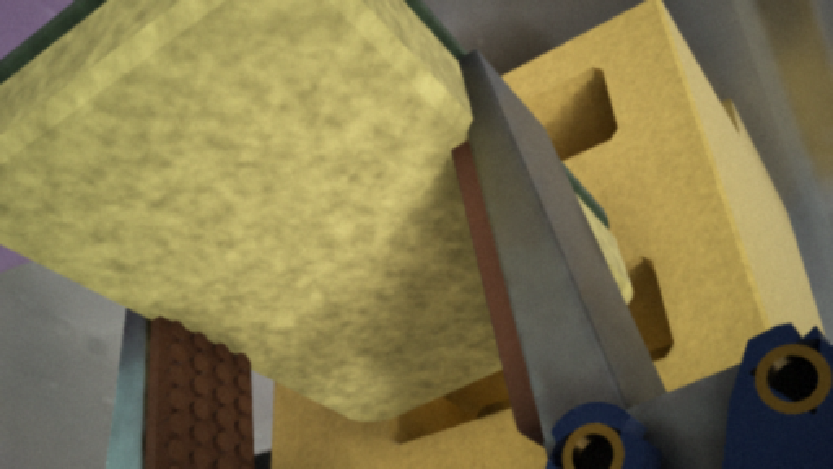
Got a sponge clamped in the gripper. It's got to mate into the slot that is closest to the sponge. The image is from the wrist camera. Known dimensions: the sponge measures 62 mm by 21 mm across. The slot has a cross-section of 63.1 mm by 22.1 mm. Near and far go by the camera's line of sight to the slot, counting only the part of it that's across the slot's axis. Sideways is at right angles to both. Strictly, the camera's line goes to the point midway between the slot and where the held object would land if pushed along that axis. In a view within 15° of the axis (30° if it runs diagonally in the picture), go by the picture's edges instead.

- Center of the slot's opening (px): (514, 353)
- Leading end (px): (487, 330)
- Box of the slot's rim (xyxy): [385, 251, 676, 447]
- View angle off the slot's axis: 36.8°
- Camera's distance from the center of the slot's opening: 17.9 cm
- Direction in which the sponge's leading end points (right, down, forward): [0.56, 0.45, 0.70]
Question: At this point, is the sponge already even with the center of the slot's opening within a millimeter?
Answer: No
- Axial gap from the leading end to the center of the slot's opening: 9 mm
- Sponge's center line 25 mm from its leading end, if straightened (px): (416, 275)
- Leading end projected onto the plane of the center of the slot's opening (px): (509, 346)
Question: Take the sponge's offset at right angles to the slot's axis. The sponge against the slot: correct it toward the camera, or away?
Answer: toward the camera
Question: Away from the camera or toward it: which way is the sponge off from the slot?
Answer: away
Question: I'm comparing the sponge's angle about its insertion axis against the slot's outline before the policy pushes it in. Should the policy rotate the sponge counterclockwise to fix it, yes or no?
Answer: No.
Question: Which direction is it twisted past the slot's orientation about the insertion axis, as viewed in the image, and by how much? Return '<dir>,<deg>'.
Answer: counterclockwise,5.1
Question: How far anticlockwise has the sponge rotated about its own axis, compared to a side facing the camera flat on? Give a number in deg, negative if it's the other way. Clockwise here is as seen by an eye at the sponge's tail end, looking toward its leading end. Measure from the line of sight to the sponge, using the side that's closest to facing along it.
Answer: -34.3
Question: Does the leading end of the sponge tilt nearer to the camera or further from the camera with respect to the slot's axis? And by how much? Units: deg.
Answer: Further, 0.7°
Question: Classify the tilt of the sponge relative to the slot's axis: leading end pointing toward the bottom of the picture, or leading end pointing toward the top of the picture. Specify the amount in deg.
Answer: Up, 0.2°
